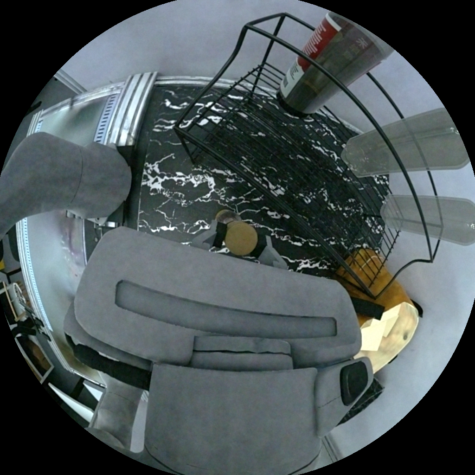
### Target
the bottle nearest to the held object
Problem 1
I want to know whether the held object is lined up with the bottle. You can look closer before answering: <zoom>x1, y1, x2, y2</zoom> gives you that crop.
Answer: <zoom>200, 200, 300, 300</zoom>
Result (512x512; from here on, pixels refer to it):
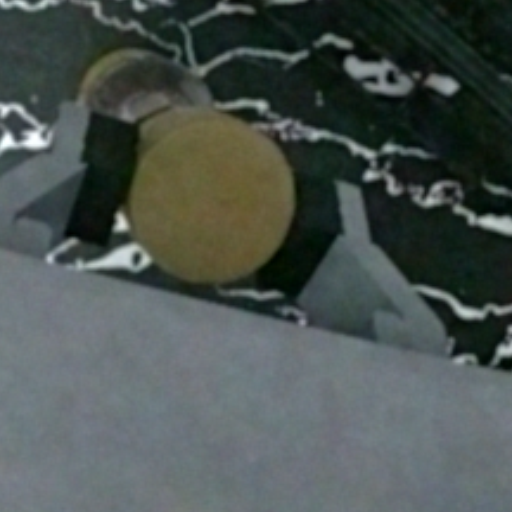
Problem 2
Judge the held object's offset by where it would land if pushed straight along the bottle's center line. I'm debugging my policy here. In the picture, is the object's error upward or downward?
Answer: Downward
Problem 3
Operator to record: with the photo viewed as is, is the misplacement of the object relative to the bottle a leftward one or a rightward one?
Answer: Rightward
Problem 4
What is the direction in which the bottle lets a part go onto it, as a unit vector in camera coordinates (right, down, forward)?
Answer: [-0.12, -0.18, 0.98]
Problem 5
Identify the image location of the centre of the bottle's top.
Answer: (167, 151)
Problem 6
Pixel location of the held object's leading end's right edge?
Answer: (260, 178)
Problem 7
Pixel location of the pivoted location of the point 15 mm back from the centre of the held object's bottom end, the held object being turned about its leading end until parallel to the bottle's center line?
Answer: (197, 194)
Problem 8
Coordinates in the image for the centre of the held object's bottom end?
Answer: (188, 180)
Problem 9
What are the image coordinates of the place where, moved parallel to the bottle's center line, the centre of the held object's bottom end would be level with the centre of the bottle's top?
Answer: (174, 161)
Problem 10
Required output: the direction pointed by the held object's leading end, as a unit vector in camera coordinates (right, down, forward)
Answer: [-0.17, -0.15, 0.97]
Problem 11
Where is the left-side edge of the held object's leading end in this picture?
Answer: (113, 183)
